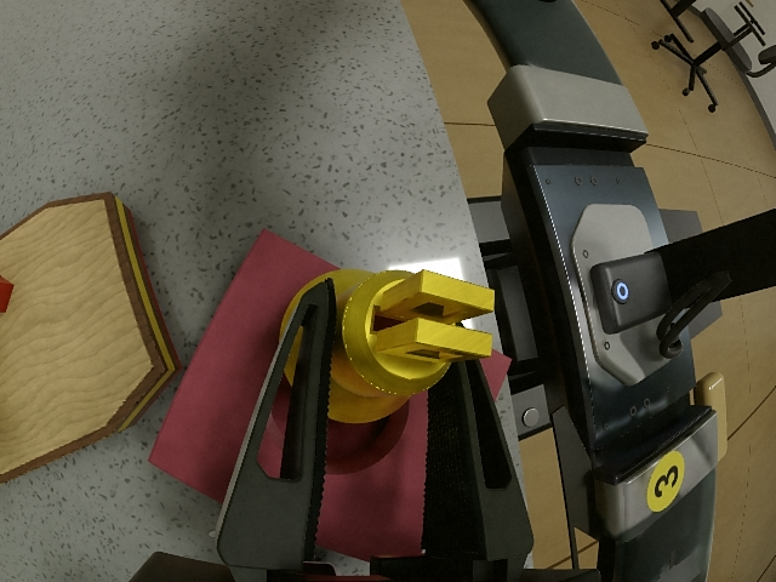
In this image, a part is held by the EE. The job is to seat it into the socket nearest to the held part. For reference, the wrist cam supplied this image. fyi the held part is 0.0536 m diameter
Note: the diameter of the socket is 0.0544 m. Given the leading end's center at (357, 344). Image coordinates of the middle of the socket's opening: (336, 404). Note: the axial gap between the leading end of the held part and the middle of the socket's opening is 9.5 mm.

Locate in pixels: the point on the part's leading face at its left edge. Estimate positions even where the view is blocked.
(279, 341)
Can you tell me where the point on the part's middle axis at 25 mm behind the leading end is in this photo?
(386, 336)
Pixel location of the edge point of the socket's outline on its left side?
(261, 402)
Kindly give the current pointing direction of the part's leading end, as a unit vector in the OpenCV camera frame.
[-0.40, 0.23, 0.89]
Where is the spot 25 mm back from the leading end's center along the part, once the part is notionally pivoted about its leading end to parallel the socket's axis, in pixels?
(370, 342)
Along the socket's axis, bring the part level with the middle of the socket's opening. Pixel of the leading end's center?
(354, 345)
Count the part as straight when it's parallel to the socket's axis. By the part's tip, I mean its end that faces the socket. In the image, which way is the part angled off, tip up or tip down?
Tip down
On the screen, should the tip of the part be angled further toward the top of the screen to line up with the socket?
Yes
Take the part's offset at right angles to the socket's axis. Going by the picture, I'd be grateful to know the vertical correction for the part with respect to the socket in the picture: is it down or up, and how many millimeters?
Down, 21.6 mm
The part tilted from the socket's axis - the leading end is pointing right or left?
Left
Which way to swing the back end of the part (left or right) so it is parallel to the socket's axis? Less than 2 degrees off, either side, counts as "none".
Left
